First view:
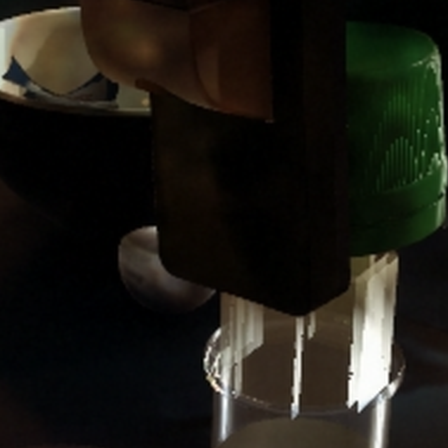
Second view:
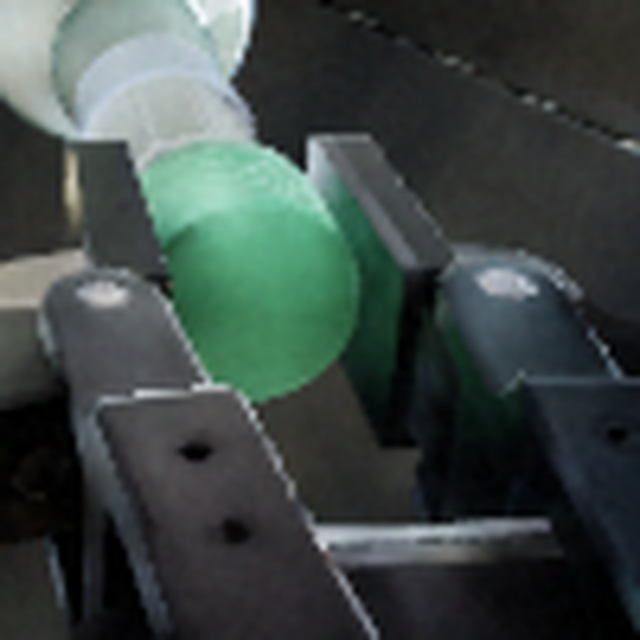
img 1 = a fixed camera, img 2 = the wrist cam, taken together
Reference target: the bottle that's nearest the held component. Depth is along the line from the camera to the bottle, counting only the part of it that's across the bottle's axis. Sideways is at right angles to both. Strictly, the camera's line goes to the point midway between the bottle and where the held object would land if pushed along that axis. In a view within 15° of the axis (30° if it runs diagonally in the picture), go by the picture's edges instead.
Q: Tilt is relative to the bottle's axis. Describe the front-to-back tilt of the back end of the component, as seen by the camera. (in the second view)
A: Leaning toward the camera
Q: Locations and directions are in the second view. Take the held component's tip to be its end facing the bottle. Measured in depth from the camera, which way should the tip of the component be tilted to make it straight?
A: Toward the camera
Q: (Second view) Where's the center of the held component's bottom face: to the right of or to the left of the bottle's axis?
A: right
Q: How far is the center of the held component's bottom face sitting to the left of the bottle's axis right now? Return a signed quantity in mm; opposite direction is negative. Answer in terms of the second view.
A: -1.8
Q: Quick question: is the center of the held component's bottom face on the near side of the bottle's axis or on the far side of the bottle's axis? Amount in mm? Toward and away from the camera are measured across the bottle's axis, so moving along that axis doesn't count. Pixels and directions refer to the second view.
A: far side, 2.9 mm
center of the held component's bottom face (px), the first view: [339, 218]
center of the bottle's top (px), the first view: [310, 247]
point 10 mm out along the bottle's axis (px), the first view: [314, 170]
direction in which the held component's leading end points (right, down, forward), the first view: [0.07, 0.93, 0.35]
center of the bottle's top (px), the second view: [189, 204]
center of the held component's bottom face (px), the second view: [216, 231]
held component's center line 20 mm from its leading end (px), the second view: [250, 302]
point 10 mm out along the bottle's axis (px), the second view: [206, 244]
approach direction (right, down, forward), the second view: [-0.10, -0.42, 0.90]
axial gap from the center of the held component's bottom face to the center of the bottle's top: 3.5 mm
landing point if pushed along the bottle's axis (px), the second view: [210, 217]
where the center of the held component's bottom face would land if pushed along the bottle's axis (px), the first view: [338, 245]
